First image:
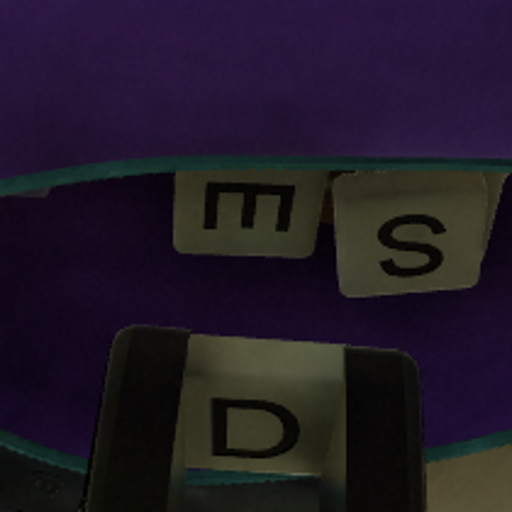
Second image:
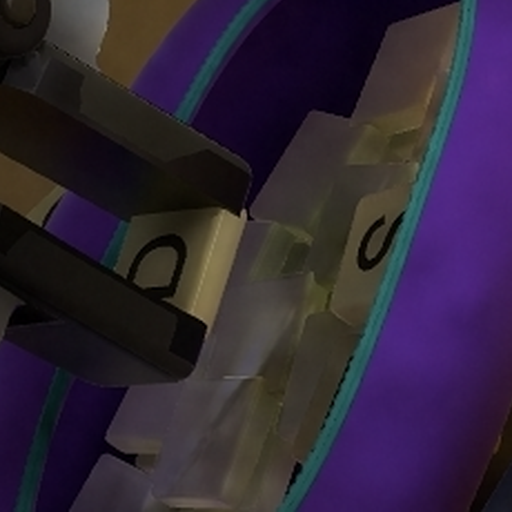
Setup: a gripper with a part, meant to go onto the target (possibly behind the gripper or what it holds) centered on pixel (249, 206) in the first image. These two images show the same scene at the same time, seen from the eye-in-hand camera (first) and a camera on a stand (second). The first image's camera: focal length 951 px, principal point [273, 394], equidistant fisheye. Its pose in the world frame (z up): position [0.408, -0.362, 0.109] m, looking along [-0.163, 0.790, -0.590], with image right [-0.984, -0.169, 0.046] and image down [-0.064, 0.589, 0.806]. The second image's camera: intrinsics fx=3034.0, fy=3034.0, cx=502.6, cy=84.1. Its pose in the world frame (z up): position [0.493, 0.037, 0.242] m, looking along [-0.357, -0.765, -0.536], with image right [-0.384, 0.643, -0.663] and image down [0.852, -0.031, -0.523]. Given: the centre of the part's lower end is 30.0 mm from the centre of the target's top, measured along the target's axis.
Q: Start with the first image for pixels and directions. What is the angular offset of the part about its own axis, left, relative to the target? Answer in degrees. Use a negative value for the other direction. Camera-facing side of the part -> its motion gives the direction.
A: 2
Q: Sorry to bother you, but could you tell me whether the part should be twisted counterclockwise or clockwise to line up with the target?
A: Clockwise
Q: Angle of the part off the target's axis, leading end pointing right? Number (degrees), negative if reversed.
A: 5
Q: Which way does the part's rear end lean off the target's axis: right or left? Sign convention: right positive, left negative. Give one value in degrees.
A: -5
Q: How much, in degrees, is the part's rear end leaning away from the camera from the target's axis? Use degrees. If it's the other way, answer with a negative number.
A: 2
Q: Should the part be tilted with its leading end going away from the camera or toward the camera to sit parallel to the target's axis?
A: Away
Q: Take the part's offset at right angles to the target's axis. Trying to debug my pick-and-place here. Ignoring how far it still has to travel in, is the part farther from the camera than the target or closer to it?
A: Closer
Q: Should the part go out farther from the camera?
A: Yes
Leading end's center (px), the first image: [258, 391]
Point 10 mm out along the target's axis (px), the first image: [251, 263]
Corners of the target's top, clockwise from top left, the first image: [175, 145], [334, 152], [313, 261], [171, 257]
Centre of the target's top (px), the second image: [354, 392]
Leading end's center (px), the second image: [183, 281]
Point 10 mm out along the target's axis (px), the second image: [301, 356]
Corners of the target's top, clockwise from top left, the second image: [335, 331], [426, 326], [374, 457], [283, 457]
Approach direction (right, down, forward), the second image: [0.66, 0.52, 0.54]
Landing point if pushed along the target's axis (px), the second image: [346, 392]
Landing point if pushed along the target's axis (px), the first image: [250, 197]
